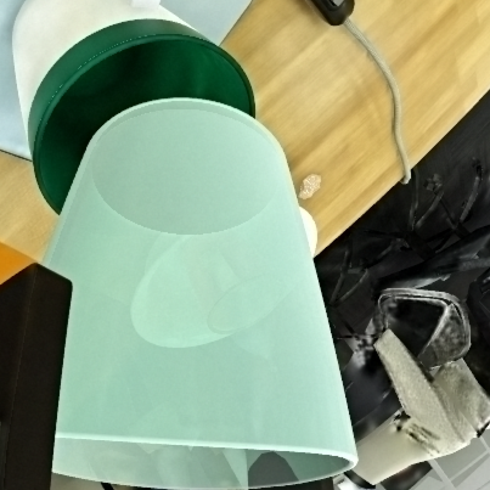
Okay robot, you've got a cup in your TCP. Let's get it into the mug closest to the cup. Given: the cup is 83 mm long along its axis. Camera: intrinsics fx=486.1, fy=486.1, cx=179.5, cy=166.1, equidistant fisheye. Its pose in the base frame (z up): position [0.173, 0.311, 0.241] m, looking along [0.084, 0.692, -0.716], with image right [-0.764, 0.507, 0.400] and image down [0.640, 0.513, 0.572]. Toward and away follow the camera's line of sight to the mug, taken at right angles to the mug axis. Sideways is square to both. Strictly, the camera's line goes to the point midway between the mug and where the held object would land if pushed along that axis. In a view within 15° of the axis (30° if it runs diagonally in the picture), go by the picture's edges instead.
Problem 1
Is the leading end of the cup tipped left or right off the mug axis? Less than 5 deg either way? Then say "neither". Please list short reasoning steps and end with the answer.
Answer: Leading end at [185, 173]
50 mm back along its center line: [176, 334]
If it were straight, that would be at [275, 302]
The difference has a component of 100.2 px left
At about 4.39 px/mm, that's 100.2 / 4.39 = 22.8 mm
Its back end leans asin(22.8 / 50) = 27° that way, so its leading end points right
Answer: Right

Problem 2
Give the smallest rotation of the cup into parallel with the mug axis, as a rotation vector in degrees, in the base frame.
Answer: [-7, -26, 0]

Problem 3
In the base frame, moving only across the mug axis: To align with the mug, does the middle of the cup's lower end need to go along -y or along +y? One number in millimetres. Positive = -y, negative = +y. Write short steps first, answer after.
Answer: Move right ≈ -3.6 mm, along [-0.99, 0.14, 0.00]
Move farther from the camera ≈ -1.9 mm, along [0.14, 0.99, 0.00]
y: -3.6 × 0.14 + -1.9 × 0.99 = -2.4 mm
Answer: 2.4

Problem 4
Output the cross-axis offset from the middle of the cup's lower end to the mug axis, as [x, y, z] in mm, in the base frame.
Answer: [3.3, -2.4, 0.0]

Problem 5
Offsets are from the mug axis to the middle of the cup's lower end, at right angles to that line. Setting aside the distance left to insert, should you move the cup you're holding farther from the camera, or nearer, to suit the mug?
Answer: Nearer

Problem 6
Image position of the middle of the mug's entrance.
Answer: [152, 147]

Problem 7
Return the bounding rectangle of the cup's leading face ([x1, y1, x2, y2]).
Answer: [85, 94, 285, 232]

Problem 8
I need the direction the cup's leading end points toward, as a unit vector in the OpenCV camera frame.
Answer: [0.04, -0.73, 0.68]

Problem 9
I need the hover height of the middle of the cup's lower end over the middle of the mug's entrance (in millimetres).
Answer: 15.5 mm

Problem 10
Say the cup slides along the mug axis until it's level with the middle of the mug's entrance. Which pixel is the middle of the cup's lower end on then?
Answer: [164, 144]

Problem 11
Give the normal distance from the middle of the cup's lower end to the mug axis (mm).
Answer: 4.1 mm
